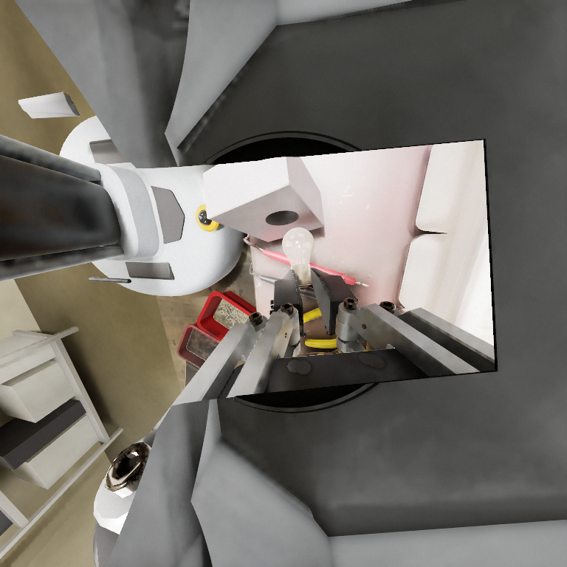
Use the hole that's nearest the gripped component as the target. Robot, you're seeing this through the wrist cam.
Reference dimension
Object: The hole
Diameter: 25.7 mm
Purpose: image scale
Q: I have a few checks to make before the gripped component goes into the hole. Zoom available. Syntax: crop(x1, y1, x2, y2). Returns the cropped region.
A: crop(230, 180, 370, 320)
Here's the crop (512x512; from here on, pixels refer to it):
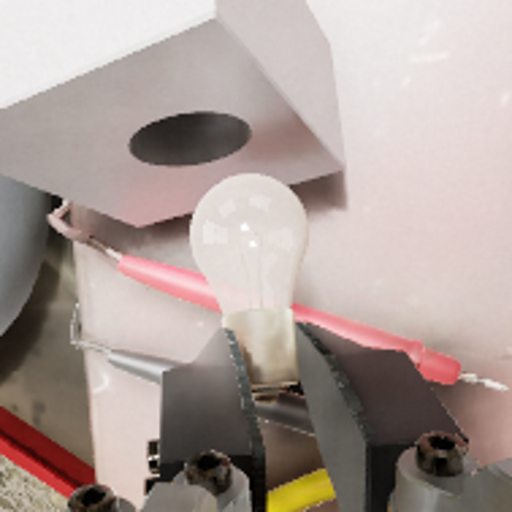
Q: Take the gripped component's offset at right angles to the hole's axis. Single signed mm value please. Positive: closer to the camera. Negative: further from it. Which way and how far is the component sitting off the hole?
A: -4.5
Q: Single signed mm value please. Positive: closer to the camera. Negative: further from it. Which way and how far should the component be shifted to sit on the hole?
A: 4.5
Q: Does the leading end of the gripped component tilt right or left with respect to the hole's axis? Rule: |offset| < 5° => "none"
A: none
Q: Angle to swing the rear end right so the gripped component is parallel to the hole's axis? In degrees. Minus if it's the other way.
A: 1
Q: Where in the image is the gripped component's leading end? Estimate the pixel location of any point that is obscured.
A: [242, 178]
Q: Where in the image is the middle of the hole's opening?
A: [190, 141]
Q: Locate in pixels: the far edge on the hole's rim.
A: [195, 165]
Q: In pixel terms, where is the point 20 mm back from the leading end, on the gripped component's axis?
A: [252, 270]
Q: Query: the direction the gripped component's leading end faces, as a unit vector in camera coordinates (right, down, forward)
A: [-0.10, -0.99, 0.04]
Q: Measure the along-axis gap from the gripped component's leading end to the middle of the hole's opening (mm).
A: 7.6
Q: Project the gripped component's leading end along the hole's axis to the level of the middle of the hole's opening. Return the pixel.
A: [238, 143]
